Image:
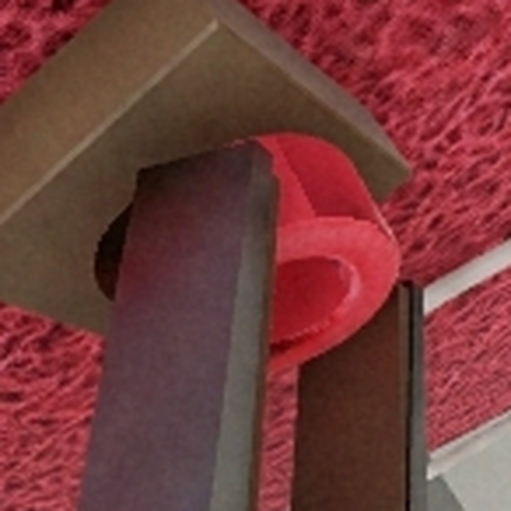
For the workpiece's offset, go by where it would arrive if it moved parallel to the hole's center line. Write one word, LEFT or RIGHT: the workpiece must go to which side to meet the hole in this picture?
LEFT

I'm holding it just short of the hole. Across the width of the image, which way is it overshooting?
To the right.

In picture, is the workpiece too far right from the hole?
Yes

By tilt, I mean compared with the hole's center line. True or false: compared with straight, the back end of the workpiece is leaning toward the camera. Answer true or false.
true

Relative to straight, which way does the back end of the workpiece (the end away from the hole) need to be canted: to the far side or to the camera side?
Far side

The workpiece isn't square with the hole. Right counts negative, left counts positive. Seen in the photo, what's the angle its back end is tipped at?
4.2°

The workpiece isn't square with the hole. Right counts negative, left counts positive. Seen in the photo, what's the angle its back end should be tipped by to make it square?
-4.2°

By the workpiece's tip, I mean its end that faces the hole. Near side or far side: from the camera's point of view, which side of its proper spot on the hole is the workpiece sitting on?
Near side

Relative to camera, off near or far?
Near
